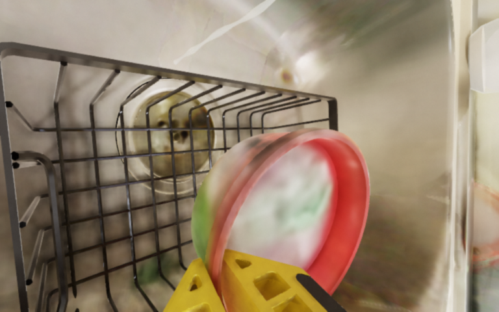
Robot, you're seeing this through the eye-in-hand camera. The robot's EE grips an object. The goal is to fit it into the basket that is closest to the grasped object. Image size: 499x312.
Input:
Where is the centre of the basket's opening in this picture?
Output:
(248, 194)

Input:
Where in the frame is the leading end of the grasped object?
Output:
(262, 207)

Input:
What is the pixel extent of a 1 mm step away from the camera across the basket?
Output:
0.9

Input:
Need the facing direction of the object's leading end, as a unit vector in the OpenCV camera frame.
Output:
[-0.57, -0.22, 0.79]

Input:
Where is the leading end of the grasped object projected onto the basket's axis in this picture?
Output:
(273, 198)

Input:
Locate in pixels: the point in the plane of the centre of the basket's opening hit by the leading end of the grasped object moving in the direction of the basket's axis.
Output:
(237, 201)

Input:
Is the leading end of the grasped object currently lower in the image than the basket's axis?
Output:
Yes

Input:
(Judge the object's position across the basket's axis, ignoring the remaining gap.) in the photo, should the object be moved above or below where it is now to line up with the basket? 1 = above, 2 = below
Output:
1

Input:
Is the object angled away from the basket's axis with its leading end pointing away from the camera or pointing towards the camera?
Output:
Away

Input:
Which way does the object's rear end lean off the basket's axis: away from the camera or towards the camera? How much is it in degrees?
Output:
4° towards

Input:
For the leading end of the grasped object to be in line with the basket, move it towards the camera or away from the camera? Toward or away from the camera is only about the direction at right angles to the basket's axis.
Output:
Away

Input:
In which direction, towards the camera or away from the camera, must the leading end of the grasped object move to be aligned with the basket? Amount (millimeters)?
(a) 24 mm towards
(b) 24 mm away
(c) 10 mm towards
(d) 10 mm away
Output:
d

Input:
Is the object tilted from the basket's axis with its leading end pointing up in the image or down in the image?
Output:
Up

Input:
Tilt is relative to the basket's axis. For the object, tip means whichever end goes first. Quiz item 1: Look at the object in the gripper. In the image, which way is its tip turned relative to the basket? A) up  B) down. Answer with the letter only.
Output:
A
